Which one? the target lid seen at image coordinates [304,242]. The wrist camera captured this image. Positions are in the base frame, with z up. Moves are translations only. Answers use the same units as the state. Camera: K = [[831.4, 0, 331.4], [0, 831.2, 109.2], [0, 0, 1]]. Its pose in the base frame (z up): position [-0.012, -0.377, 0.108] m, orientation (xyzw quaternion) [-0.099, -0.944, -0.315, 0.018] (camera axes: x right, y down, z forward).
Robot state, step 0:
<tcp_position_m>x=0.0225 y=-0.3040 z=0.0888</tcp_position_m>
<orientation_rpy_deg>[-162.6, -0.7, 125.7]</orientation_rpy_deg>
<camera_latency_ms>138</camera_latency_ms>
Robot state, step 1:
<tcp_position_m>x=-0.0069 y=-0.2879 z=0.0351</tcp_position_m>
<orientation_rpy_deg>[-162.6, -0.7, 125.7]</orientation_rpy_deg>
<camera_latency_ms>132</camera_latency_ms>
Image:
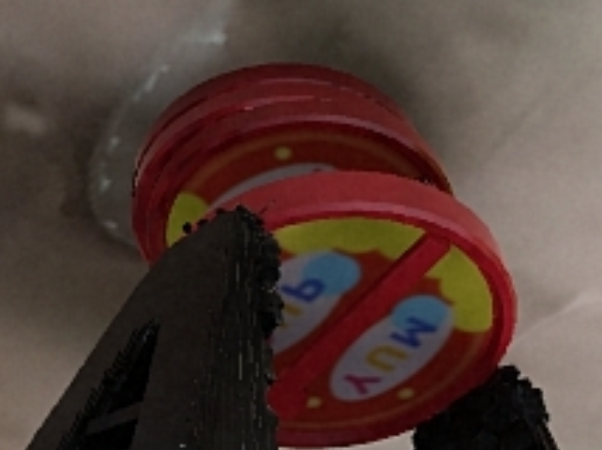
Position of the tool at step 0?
x=0.0225 y=-0.3040 z=0.0888
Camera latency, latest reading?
132 ms
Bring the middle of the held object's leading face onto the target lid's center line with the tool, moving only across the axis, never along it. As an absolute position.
x=-0.0035 y=-0.2843 z=0.0351
